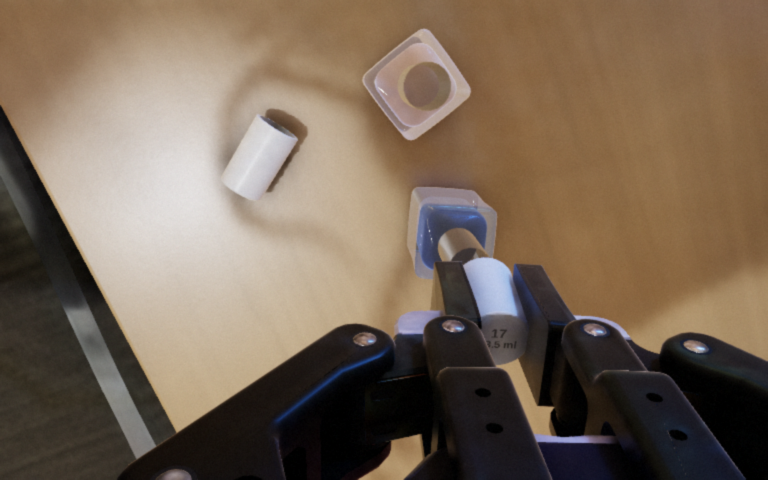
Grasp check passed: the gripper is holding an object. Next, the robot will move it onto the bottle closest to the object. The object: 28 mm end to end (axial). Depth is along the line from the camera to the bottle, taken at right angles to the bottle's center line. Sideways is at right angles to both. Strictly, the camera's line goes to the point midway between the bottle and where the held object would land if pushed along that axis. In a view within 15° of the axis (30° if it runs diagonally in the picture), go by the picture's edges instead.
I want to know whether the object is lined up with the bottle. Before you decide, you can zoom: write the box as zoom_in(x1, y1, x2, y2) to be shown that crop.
zoom_in(390, 210, 550, 370)
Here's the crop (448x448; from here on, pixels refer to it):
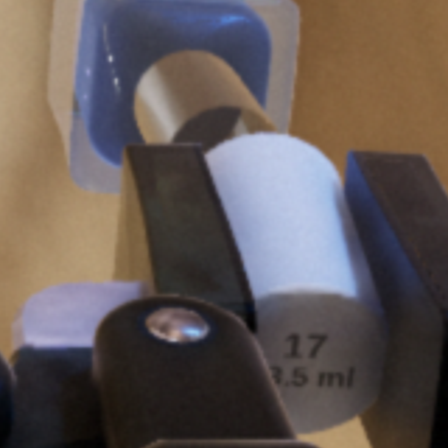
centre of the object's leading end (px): (259, 205)
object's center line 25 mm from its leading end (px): (298, 348)
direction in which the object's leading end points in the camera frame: [0.00, -0.45, 0.89]
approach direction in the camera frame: [-0.04, -0.25, 0.97]
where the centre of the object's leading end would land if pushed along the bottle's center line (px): (251, 191)
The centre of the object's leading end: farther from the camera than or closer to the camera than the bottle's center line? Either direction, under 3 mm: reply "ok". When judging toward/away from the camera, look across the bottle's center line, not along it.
farther
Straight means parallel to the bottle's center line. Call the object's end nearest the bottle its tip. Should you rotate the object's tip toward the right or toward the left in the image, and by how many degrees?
Toward the left, 8.6°
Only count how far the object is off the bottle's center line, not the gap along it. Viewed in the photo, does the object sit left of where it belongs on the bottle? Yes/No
No
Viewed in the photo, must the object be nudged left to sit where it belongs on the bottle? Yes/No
Yes
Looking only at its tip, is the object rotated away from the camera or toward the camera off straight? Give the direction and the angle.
Toward the camera, 9.2°
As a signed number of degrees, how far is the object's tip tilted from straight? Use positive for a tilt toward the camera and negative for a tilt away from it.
+9.2°
